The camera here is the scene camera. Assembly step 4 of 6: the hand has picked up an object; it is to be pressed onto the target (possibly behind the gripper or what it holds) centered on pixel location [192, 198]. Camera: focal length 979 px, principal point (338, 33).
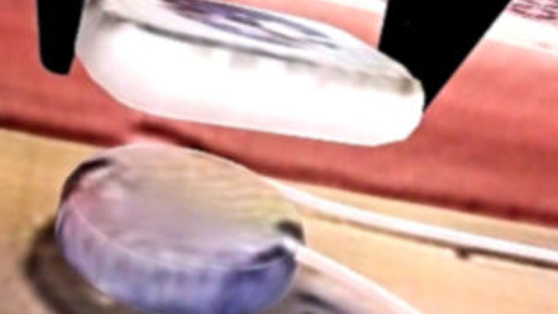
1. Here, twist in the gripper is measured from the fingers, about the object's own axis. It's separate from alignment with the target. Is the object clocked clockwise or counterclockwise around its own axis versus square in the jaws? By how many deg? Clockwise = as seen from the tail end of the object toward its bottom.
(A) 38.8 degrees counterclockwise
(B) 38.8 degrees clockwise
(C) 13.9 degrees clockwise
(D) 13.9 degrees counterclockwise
D
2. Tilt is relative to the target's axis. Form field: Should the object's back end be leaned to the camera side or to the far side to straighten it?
The back end should be leaned 8.1° to the camera side.
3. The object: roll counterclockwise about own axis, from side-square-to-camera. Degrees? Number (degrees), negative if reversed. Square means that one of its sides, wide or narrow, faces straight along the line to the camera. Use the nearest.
21.4
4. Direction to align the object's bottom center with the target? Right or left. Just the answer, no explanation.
left
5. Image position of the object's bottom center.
(232, 96)
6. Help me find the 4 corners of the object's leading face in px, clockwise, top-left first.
(58, 38), (320, 83), (424, 159), (105, 115)
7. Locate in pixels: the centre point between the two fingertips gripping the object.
(230, 89)
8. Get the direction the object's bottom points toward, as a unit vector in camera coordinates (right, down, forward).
[-0.26, 0.96, 0.14]
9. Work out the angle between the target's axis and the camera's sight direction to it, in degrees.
62.7
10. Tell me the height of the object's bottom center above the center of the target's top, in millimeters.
16.8
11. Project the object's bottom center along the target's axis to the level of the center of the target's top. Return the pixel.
(204, 201)
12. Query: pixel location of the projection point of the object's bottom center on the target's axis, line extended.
(220, 92)
